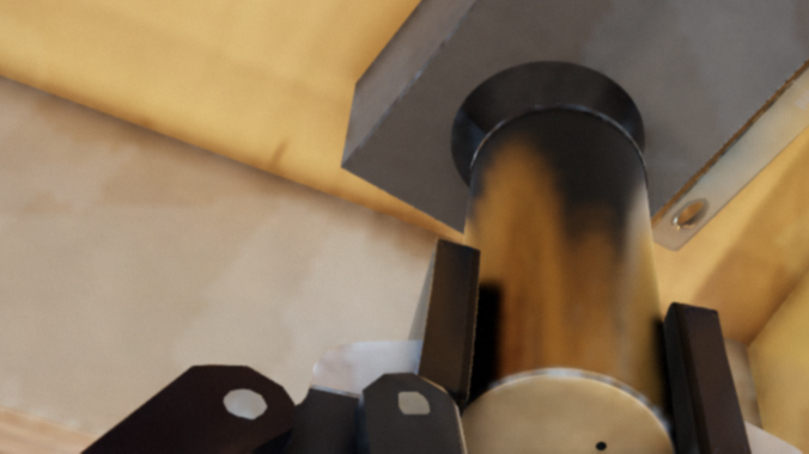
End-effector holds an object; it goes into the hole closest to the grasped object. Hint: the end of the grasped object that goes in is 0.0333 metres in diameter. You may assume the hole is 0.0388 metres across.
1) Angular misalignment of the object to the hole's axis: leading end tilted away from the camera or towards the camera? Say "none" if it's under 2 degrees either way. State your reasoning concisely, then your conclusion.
Leading end at [558, 182]
50 mm back along its center line: [560, 339]
If it were straight, that would be at [567, 374]
The difference has a component of 32.7 px towards the camera
At about 4.68 px/mm, that's 32.7 / 4.68 = 7.0 mm
Its tail end leans asin(7.0 / 50) = 8° that way, so its leading end points away from the camera
=> away
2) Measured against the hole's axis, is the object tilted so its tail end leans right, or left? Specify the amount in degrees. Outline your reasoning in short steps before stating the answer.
Leading end at [558, 182]
50 mm back along its center line: [560, 339]
If it were straight, that would be at [567, 374]
The difference has a component of 5.6 px left
At about 6.46 px/mm, that's 5.6 / 6.46 = 0.9 mm
Its tail end leans asin(0.9 / 50) = 1° that way, so its leading end points right
=> left, 1 degree
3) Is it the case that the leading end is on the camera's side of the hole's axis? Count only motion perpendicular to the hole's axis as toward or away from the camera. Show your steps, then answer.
Leading end at [558, 182], hole at [548, 143]
Gap along the axis ≈ 17.1 mm
Pushed straight in, it lands at [555, 130]
Its miss has a component of 12.5 px towards the camera
Scale that way ≈ 4.11 px/mm
Offset = 12.5 / 4.11 = 3.0 mm
=> yes
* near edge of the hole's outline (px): [544, 60]
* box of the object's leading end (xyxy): [469, 102, 646, 257]
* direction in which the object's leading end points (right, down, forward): [-0.02, -0.43, 0.90]
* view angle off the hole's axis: 35 degrees
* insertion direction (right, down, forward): [-0.04, -0.56, 0.83]
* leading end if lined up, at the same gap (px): [550, 195]
